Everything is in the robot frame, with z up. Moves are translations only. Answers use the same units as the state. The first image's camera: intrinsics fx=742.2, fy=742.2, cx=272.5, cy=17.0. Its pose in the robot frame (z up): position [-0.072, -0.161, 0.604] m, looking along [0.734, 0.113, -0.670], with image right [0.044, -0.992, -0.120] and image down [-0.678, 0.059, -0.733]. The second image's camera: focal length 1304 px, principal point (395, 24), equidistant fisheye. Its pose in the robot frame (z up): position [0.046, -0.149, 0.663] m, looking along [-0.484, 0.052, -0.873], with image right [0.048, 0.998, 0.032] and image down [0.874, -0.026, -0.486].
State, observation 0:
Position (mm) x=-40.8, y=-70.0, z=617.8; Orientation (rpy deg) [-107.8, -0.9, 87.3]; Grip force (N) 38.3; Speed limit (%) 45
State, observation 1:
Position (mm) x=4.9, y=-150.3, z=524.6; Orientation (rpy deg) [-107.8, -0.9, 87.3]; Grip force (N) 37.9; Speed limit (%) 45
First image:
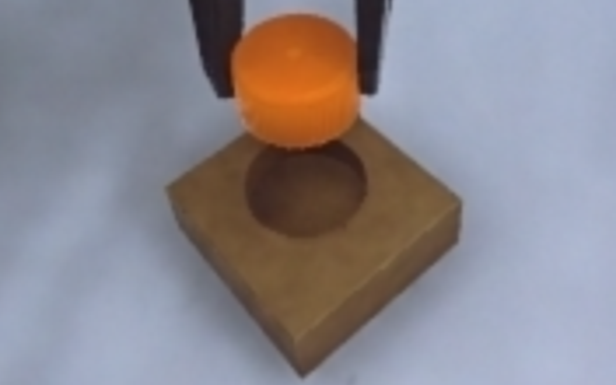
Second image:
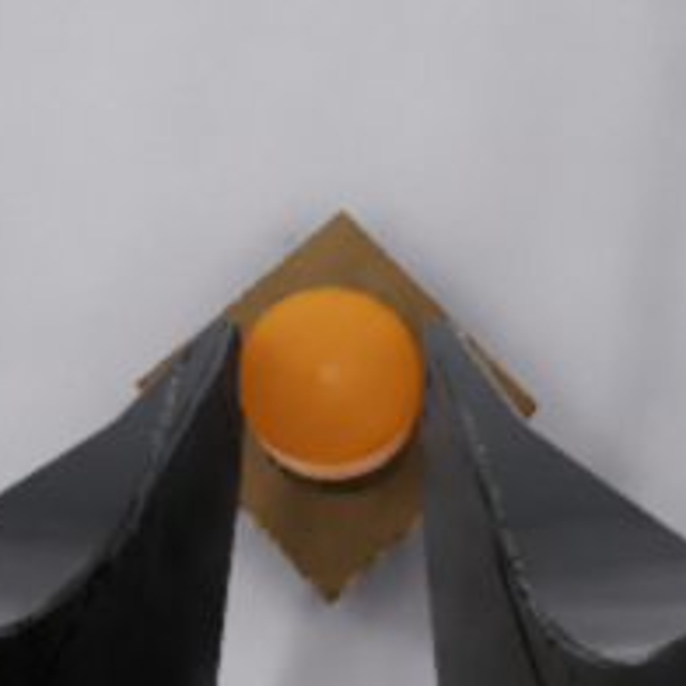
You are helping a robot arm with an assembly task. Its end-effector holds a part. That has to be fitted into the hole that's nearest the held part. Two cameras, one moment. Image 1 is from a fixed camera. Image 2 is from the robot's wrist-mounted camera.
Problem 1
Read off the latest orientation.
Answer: [-107.8, -0.9, 87.3]
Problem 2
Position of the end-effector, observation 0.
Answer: x=-40.8, y=-70.0, z=617.8
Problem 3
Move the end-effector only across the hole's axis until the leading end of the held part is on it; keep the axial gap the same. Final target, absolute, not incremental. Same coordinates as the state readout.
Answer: x=2.7, y=-149.4, z=524.6
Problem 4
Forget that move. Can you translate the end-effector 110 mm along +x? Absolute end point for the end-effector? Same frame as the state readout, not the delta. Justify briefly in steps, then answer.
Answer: Now at x=4.9, y=-150.3, z=524.6
Move by x=110.0, y=0.0, z=0.0
x: 4.9 + 110.0 = 114.9
y: -150.3 + 0.0 = -150.3
z: 524.6 + 0.0 = 524.6
Answer: x=114.9, y=-150.3, z=524.6
